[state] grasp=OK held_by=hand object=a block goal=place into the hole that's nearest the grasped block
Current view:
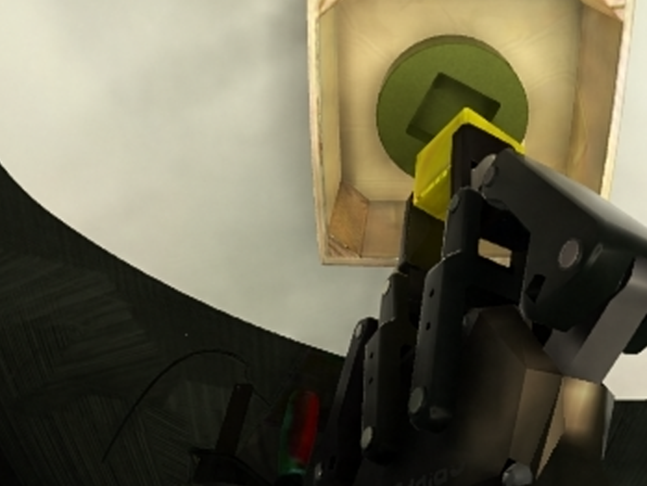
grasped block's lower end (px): (470,151)
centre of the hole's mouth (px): (453,118)
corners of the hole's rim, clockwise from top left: (439,70), (502,103), (466,163), (404,132)
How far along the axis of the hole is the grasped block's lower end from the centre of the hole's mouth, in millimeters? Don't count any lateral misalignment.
Unclear from this far: roughly 35 to 63 mm. A closer look would help.
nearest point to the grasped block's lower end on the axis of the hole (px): (462,165)
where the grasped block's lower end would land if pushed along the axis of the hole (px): (459,106)
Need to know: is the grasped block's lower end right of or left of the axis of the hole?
right
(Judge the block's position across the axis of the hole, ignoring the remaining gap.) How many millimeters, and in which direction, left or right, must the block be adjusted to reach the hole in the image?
4.0 mm, left
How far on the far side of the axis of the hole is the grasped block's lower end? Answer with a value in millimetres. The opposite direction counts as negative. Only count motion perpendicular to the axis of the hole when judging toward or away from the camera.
-5.0
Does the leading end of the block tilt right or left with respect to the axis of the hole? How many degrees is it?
right, 7 deg
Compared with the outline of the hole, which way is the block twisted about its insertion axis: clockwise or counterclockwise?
It's twisted clockwise.
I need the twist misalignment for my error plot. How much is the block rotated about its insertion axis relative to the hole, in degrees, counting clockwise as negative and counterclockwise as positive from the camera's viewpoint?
-10°
